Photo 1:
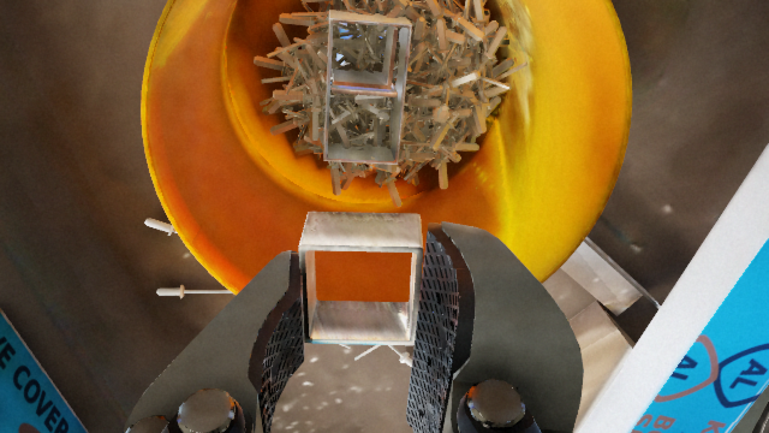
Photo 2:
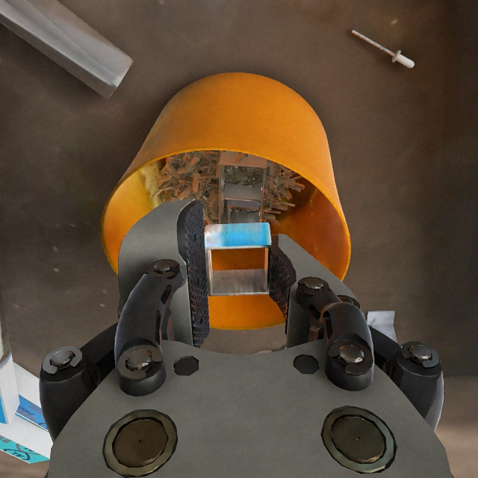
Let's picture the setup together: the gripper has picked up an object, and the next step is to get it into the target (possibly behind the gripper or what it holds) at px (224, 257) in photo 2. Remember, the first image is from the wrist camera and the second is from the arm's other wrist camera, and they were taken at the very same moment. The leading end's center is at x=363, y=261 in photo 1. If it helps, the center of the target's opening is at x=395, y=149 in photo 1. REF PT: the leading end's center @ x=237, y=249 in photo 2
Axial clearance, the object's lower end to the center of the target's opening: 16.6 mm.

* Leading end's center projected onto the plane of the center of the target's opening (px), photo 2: x=241, y=223
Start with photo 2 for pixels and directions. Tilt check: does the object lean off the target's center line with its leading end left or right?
Left
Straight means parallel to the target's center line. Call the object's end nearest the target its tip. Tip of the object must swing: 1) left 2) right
2
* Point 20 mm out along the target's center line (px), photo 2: x=219, y=288
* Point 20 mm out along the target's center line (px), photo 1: x=405, y=181
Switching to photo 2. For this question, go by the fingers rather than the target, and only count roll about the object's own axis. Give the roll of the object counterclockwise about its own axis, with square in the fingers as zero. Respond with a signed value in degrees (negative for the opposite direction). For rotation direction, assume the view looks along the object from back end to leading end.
1
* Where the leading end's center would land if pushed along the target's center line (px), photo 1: x=359, y=228
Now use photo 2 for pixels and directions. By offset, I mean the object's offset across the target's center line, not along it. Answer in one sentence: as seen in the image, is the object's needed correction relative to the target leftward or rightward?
Its needed correction is leftward.
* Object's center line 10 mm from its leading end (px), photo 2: x=238, y=265
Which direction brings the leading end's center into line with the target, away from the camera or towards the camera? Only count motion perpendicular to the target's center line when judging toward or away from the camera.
Away
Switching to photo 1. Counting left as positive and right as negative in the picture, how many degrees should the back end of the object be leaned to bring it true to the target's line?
-6°
